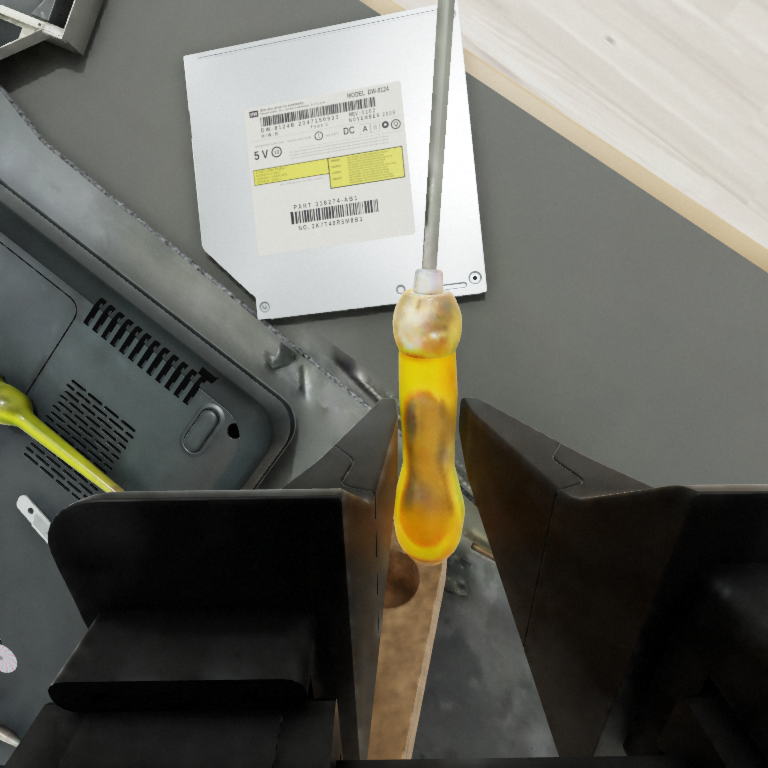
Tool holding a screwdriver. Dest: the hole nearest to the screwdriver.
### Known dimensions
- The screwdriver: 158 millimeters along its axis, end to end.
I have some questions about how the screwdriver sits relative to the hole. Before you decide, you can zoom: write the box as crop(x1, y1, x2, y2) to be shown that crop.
crop(200, 328, 640, 768)
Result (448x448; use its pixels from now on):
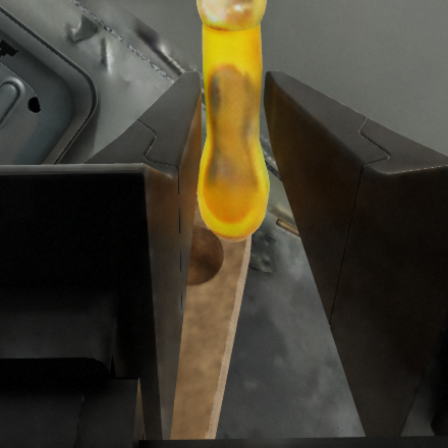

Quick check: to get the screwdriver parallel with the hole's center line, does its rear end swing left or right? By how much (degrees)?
Right, 0.4°

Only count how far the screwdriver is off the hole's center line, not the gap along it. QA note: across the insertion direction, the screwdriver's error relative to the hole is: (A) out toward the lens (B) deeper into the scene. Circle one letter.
A

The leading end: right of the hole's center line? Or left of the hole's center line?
Right

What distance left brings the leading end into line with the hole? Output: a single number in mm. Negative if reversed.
13.6

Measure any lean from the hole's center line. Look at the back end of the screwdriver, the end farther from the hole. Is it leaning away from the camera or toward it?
Away
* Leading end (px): (232, 228)
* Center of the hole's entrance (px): (190, 252)
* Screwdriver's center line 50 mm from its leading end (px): (234, 81)
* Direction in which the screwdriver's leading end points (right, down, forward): [0.03, 0.93, 0.38]
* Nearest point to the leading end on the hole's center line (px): (188, 214)
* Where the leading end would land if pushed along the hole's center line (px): (230, 266)
